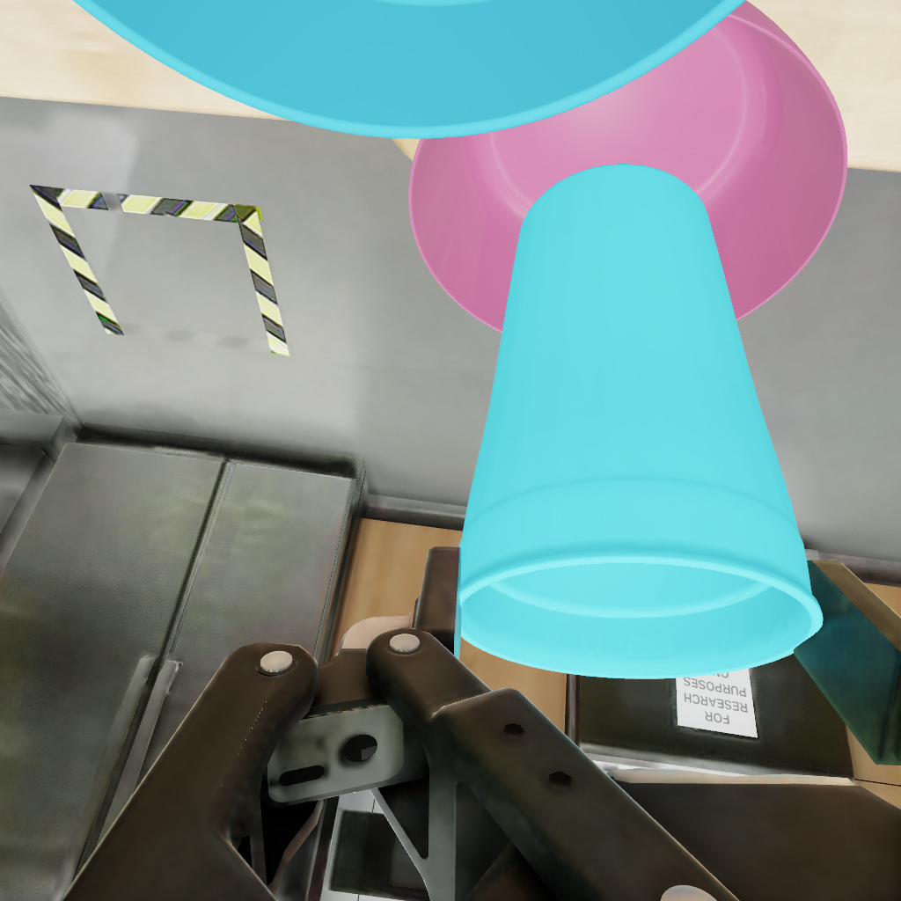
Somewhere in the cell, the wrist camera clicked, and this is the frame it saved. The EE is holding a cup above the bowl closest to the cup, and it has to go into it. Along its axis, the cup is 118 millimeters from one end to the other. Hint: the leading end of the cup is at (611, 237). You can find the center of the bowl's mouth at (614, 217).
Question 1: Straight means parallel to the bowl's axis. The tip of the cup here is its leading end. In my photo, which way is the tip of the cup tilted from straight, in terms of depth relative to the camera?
Toward the camera

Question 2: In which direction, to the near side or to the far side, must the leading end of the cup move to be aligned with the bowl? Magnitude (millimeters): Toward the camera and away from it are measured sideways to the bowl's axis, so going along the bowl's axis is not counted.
5.2 mm to the near side

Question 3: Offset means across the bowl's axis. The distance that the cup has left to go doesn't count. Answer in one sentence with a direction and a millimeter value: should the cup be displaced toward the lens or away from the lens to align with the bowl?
It should be displaced 5.2 mm toward the lens.

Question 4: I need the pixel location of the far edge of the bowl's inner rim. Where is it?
(617, 353)

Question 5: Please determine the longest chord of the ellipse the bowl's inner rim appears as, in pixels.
434

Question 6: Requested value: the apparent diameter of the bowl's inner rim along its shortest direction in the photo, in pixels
340

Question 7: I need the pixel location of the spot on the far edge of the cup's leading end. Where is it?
(613, 299)

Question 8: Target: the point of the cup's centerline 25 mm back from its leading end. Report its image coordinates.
(613, 301)

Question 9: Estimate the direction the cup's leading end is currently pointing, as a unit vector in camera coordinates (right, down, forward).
[0.09, -0.85, 0.52]

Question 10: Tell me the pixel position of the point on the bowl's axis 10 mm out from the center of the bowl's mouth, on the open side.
(615, 241)

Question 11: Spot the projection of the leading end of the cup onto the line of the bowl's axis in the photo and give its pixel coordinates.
(615, 222)

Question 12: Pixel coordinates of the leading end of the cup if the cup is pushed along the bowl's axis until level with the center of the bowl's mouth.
(611, 232)

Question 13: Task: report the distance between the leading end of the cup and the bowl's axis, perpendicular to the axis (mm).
5.3
